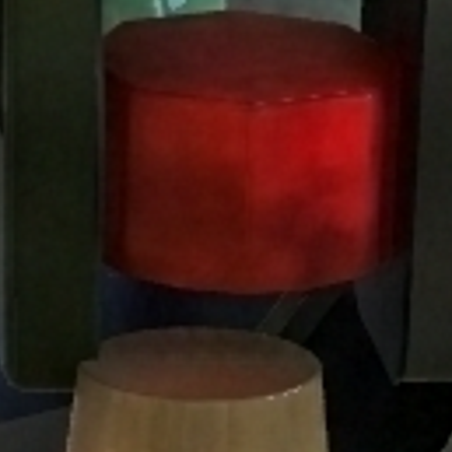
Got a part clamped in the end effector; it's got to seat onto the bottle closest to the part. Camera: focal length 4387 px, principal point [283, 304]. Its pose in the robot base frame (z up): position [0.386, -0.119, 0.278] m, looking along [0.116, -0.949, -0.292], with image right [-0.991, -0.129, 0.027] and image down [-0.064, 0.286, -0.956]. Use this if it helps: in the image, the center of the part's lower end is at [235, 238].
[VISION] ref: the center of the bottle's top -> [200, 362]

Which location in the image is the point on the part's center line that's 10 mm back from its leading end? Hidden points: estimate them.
[239, 113]
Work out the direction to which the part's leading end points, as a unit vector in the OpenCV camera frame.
[-0.04, 0.94, 0.34]
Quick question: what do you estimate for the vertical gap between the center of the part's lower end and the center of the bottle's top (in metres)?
0.0070
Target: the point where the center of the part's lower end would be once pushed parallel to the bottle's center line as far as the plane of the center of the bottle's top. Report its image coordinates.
[233, 326]
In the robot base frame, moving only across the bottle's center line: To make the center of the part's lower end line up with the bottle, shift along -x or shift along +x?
+x
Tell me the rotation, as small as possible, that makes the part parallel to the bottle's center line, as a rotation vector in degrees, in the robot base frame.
[3, 1, 0]
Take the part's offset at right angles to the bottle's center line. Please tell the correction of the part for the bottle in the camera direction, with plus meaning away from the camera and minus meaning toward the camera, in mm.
-9.2 mm
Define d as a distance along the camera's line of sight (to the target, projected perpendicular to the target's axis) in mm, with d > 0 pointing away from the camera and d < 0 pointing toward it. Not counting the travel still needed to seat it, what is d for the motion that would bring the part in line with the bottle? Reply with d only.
-9.2
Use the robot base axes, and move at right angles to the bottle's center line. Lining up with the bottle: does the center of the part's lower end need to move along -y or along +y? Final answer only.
+y
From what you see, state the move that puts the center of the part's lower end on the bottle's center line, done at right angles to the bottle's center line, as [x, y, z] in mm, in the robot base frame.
[1.1, 9.5, 0.0]
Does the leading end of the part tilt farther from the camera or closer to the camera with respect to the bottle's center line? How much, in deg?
3.0 degrees farther
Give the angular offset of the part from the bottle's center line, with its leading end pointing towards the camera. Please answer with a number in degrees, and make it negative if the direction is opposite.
-3.0
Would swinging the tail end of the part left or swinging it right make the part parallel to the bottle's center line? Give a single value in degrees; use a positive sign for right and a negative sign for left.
-0.6
